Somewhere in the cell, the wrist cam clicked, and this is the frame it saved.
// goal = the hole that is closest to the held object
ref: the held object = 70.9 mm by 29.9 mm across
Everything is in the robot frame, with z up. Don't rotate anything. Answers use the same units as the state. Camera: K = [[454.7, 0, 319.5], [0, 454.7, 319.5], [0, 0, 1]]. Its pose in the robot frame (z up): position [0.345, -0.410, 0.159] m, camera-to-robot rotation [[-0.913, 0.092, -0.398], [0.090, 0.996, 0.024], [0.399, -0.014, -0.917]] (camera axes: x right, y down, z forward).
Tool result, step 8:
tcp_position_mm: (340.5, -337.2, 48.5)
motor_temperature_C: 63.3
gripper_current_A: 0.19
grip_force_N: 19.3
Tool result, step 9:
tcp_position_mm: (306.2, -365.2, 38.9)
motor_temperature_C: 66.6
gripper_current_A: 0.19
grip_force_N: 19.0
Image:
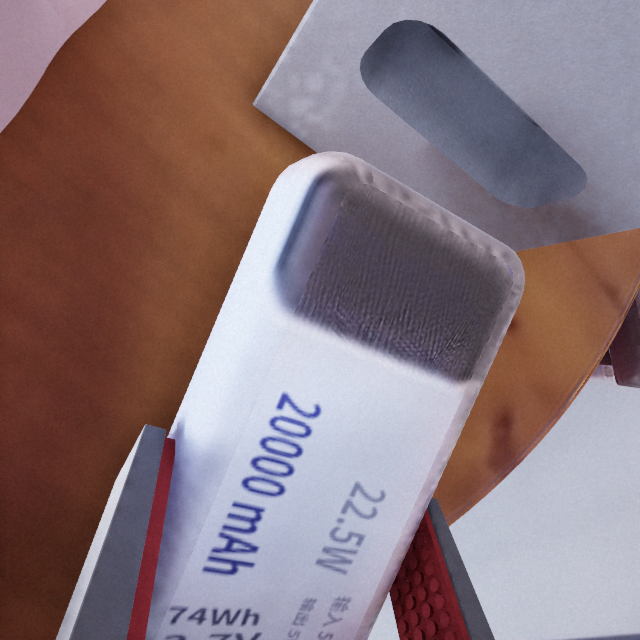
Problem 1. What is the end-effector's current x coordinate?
306.2
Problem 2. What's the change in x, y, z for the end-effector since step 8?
(-34.3, -28.0, -9.6)
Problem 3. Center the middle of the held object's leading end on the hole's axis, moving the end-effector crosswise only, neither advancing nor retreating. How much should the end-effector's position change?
(-5.2, 3.5, -1.9)
